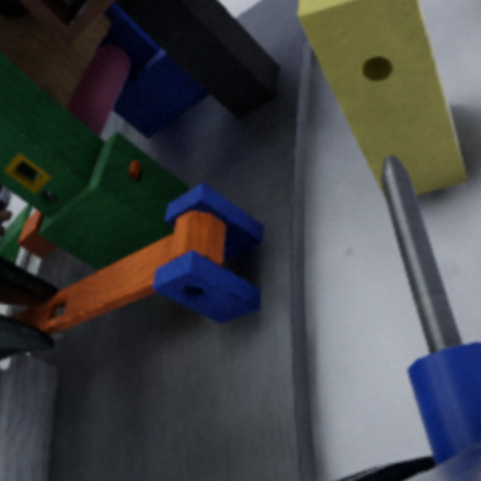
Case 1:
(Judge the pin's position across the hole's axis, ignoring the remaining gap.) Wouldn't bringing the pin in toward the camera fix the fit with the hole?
Yes

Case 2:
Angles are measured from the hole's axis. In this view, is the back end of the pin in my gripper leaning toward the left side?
No

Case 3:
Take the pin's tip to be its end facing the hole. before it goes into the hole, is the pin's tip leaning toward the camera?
yes

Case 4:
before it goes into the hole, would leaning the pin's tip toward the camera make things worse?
yes

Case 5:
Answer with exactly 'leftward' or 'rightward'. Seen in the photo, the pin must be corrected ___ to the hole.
leftward

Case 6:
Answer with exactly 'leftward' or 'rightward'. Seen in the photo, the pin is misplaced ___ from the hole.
rightward
